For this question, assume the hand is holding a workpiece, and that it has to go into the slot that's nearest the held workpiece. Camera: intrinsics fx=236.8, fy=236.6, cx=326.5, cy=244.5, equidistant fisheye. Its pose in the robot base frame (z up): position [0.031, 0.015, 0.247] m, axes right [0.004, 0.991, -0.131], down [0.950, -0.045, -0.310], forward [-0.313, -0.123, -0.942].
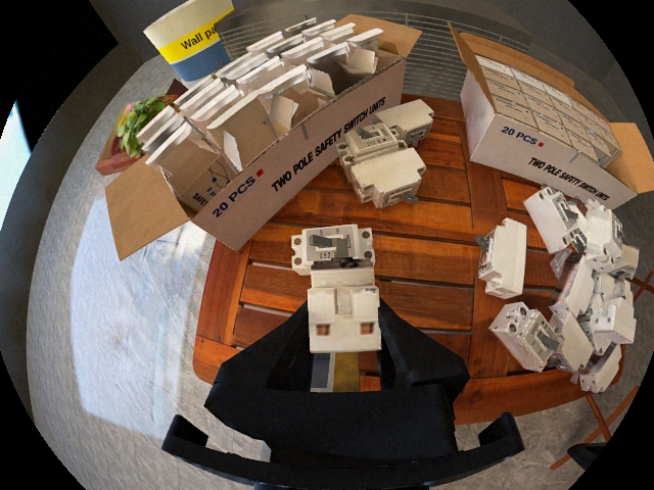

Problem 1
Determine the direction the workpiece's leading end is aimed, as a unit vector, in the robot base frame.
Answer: [0.98, 0.02, -0.21]

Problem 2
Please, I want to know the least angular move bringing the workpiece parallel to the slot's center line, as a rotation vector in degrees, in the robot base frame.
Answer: [-1, 13, -1]

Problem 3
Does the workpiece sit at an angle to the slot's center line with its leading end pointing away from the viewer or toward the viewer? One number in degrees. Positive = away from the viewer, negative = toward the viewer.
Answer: -13

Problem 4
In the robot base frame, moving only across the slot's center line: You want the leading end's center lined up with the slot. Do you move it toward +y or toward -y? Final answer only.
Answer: -y

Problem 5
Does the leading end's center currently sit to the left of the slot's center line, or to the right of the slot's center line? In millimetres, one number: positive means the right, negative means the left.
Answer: +28.5

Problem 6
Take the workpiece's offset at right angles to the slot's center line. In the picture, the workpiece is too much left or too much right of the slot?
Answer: Too much right

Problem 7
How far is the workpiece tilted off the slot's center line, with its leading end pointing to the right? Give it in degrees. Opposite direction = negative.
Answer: -1

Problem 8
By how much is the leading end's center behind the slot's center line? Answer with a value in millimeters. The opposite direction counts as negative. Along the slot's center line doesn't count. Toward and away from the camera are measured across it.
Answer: -10.8

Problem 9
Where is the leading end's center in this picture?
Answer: (346, 332)

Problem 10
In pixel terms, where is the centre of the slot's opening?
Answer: (307, 353)

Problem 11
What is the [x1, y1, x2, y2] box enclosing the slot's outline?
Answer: [266, 329, 335, 388]

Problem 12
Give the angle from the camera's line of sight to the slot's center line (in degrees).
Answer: 58

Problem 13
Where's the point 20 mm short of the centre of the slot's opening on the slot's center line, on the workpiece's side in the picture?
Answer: (304, 329)

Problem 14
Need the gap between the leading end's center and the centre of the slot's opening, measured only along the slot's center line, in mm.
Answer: 20.8

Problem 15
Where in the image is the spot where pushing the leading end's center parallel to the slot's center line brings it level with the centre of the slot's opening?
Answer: (347, 358)

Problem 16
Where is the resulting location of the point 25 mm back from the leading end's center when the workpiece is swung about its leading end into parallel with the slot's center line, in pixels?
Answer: (345, 298)
